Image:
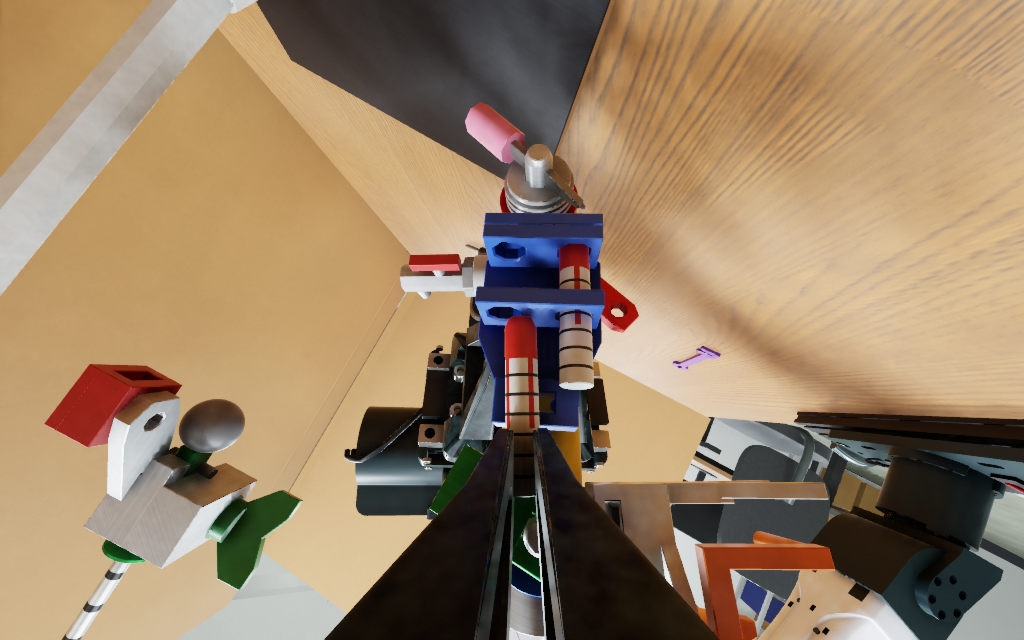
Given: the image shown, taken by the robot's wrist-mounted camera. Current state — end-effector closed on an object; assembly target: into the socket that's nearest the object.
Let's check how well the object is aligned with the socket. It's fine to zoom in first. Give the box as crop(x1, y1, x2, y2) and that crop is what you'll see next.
crop(430, 270, 610, 450)
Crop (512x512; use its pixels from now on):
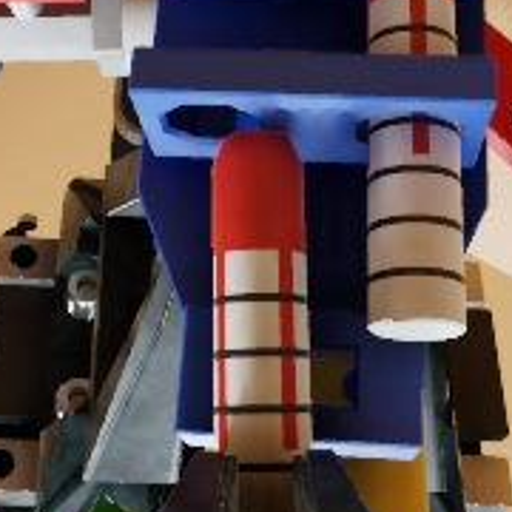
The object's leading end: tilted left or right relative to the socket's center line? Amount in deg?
4.2° left
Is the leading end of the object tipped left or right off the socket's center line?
Left
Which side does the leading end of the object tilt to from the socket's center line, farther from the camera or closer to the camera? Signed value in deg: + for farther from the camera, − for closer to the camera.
-6.5
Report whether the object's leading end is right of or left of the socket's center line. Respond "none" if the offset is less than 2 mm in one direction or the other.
Right
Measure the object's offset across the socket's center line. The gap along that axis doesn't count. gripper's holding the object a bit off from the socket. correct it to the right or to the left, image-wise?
to the left
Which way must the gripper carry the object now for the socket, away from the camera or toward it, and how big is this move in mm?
Away from the camera, 2.0 mm.
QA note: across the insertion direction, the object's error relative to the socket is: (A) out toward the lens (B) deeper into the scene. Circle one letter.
A
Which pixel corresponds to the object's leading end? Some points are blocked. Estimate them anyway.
(256, 137)
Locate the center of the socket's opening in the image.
(212, 125)
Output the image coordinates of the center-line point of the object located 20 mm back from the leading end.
(261, 340)
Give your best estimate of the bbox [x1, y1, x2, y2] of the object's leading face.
[217, 127, 295, 147]
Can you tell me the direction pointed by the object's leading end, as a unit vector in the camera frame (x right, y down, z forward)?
[-0.01, -0.97, 0.26]
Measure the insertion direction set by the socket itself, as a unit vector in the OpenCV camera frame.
[0.06, -0.93, 0.37]
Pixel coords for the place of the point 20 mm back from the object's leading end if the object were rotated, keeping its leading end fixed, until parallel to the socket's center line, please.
(246, 336)
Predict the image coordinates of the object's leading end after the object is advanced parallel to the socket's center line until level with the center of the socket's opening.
(257, 120)
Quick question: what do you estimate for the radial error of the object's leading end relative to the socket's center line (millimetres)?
5.0
